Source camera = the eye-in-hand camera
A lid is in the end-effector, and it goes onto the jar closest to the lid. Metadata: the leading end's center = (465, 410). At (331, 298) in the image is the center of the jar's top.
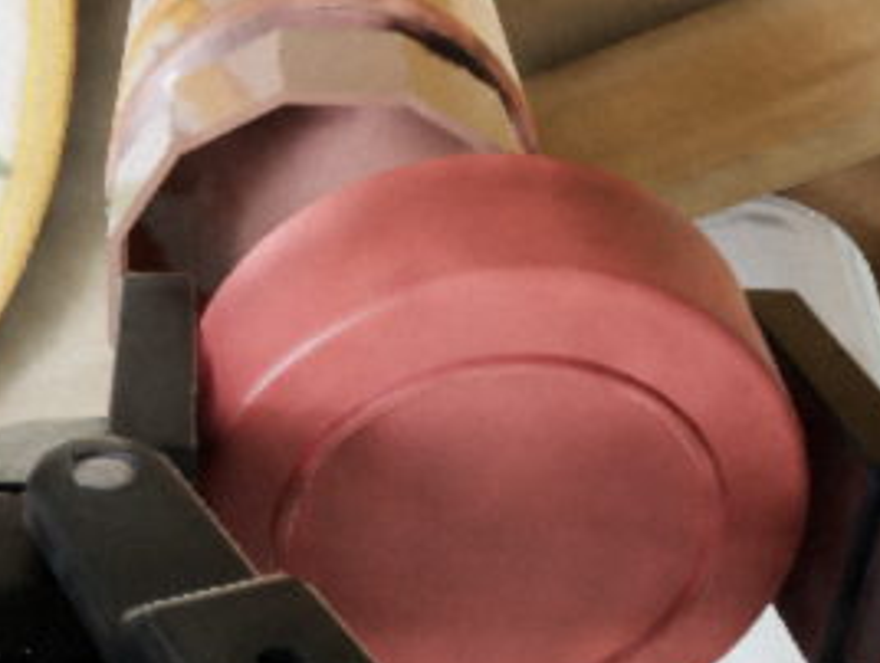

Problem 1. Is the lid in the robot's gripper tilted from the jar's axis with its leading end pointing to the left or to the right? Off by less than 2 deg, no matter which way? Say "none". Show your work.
Leading end at (465, 410)
20 mm back along its center line: (498, 544)
If it were straight, that would be at (494, 543)
The difference has a component of 4.5 px to the right
At about 11.58 px/mm, that's 4.5 / 11.58 = 0.4 mm
Its rear end leans asin(0.4 / 20) = 1° that way, so its leading end points to the left
Final answer: none

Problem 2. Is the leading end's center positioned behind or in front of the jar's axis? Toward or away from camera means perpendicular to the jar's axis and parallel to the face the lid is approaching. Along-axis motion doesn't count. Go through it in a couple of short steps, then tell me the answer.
Leading end at (465, 410), jar at (331, 298)
Gap along the axis ≈ 20.1 mm
Pushed straight on, it lands at (441, 303)
Its miss has a component of 22.7 px away from the viewer
Scale that way ≈ 7.83 px/mm
Offset = 22.7 / 7.83 = 2.9 mm
Final answer: behind

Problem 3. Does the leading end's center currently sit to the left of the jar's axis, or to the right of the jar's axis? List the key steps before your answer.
Leading end at (465, 410), jar at (331, 298)
Gap along the axis ≈ 20.1 mm
Pushed straight on, it lands at (441, 303)
Its miss has a component of 108.1 px to the right
Scale that way ≈ 9.32 px/mm
Offset = 108.1 / 9.32 = 11.6 mm
Final answer: right

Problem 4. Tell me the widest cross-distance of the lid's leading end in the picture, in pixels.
585 px

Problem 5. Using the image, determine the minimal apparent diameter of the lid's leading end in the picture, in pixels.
465 px

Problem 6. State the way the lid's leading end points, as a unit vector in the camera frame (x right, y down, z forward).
[0.00, -0.55, 0.84]
